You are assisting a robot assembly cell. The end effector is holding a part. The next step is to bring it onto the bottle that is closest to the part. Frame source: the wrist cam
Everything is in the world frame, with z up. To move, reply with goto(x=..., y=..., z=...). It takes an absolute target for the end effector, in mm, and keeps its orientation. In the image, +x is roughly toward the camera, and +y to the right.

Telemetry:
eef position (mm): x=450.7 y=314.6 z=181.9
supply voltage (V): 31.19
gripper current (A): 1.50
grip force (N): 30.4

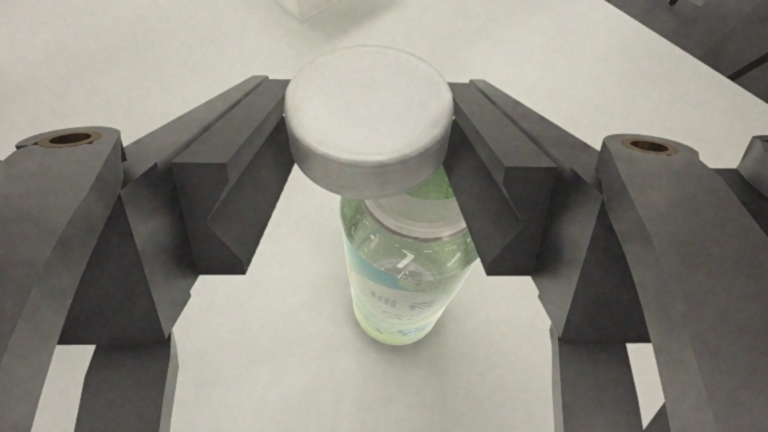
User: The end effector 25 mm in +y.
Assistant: goto(x=450.7, y=339.6, z=181.9)
